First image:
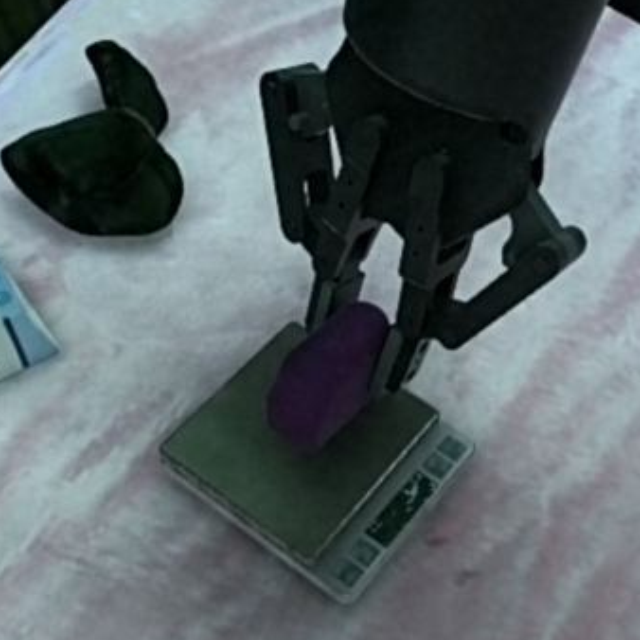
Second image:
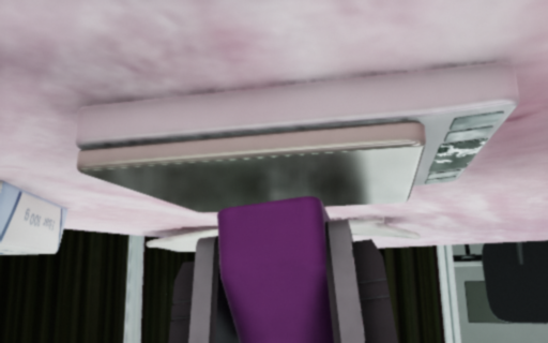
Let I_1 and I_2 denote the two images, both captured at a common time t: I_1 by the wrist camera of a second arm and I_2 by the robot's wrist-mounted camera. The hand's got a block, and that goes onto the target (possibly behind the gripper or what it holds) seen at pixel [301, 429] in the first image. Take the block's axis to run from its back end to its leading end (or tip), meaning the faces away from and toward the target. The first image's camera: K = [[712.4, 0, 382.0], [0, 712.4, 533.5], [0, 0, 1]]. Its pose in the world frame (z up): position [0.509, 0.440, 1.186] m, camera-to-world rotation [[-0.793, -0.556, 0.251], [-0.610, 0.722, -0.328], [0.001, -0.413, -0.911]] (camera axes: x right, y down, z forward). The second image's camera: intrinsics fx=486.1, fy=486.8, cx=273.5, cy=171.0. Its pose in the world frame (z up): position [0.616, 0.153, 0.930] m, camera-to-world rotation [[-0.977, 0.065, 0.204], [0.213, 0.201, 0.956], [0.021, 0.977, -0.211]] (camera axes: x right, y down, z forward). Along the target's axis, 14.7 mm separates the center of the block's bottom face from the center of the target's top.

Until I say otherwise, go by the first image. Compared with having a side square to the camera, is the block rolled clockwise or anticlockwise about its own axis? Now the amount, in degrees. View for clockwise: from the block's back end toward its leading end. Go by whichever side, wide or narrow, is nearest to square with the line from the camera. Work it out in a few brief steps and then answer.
Across its leading end, its midline runs from (308, 379) to (354, 414)
Square to the camera, that would run from (301, 392) to (361, 401)
So it's rolled about 34° clockwise
Answer: 34° clockwise

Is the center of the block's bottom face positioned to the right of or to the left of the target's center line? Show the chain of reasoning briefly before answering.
Leading end at (331, 396), target at (301, 429)
Gap along the axis ≈ 14.7 mm
Pushed straight on, it lands at (333, 415)
Its miss has a component of 34.1 px to the right
Scale that way ≈ 2.11 px/mm
Offset = 34.1 / 2.11 = 16.2 mm
Answer: Right

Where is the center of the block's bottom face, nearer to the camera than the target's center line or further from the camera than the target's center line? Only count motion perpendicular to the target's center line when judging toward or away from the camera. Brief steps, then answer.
The first image: leading end at (331, 396), target at (301, 429)
The second image: leading end at (288, 227), target at (275, 190)
Let g be the gap along the axis, d the offset away from the first image's camera, and s the offset to the right in the first image
s ≈ 16.1 mm
In the first image it looks 12.2 mm out along the axis: 0.55 g + 0.84 d - 0.04 s = 12.2
In the second image it looks 11.6 mm out along the axis: 0.98 g - 0.09 d - 0.15 s = 11.6
Solving: g = 14.8 mm, d = 5.6 mm
Answer: Further
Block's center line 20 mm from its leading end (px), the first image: (335, 368)
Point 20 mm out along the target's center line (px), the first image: (296, 405)
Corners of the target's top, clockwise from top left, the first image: (153, 448), (292, 315), (445, 411), (311, 564)
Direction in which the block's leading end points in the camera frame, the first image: [-0.14, 0.44, 0.89]
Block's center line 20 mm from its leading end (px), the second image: (294, 293)
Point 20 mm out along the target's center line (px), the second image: (276, 248)
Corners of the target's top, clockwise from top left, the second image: (66, 170), (431, 143), (408, 203), (198, 213)
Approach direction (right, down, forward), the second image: [-0.02, -0.98, 0.21]
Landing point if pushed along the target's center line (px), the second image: (286, 181)
